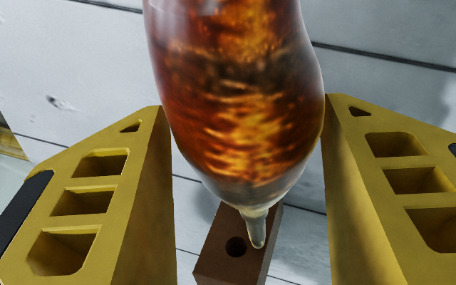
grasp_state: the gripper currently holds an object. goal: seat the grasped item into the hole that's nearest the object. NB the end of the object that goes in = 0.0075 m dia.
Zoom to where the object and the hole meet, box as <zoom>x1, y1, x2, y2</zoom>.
<zoom>180, 155, 310, 285</zoom>
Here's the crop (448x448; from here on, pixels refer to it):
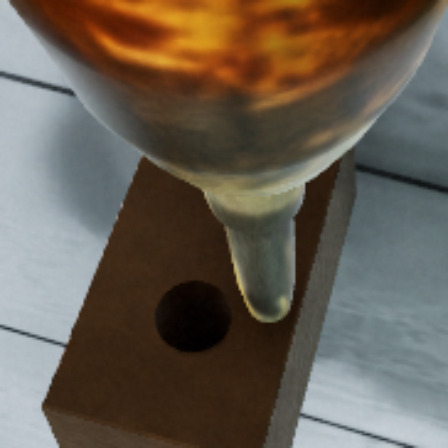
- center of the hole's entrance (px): [193, 315]
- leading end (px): [269, 304]
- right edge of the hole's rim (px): [231, 308]
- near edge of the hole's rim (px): [198, 351]
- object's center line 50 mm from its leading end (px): [235, 85]
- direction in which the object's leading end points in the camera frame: [0.13, 0.64, 0.76]
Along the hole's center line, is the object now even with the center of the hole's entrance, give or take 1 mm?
yes
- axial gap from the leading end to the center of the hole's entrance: 0.7 mm
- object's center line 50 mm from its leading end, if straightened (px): [236, 58]
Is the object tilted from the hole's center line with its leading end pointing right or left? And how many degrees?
right, 1 deg
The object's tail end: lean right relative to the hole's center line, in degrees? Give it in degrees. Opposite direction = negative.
-1
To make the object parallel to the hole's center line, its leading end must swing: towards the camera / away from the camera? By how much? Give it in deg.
towards, 4 deg
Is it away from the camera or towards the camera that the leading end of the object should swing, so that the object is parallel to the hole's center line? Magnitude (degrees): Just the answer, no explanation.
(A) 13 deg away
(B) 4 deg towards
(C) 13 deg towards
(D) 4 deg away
B
